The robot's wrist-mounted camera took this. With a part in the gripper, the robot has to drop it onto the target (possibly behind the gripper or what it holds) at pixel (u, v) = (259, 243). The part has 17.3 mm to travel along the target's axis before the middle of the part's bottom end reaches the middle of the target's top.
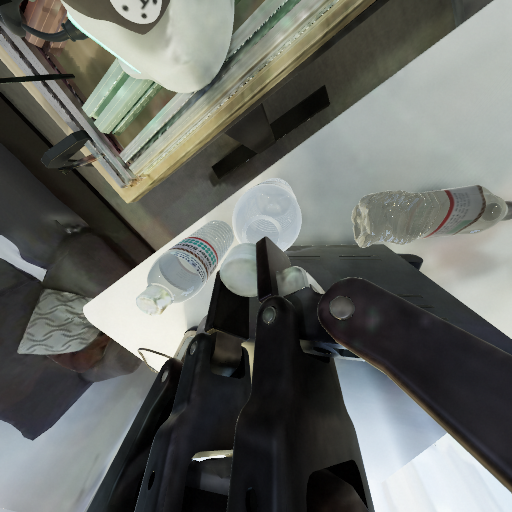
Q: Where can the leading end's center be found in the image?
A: x=249, y=264
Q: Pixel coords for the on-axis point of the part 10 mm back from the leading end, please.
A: x=245, y=274
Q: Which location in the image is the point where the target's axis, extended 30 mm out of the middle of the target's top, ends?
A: x=251, y=267
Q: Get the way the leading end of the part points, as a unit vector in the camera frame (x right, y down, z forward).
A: [0.15, -0.48, 0.86]
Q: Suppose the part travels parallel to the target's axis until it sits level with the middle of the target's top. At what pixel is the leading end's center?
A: x=254, y=250
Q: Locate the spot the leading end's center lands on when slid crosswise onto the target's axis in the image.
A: x=255, y=255
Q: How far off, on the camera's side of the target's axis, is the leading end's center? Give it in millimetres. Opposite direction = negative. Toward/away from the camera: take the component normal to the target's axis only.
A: -6.7
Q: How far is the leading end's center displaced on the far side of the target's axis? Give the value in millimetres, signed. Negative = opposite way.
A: 6.7
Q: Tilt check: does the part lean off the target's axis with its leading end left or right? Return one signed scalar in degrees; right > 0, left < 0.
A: 0
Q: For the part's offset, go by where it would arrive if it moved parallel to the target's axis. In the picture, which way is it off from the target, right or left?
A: left
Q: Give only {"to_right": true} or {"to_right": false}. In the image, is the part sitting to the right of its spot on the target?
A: {"to_right": false}
